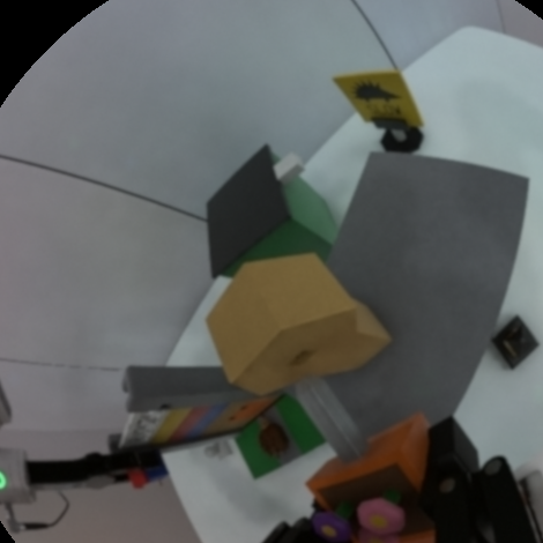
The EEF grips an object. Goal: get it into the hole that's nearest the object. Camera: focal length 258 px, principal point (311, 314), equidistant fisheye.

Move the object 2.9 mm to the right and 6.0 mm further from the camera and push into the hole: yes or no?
No. Tilt the object's back end 3° to the left and 11° nearer to the camera, pivoting on its leading end. Turn it 6° clockwise, as seen from its back end. Then make that move, and guide it straight in.
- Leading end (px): (303, 378)
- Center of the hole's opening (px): (302, 358)
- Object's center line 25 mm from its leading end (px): (351, 447)
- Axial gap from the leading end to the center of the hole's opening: 7.7 mm
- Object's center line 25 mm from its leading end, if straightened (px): (348, 452)
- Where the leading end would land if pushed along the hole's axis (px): (290, 356)
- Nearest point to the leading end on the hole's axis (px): (314, 377)
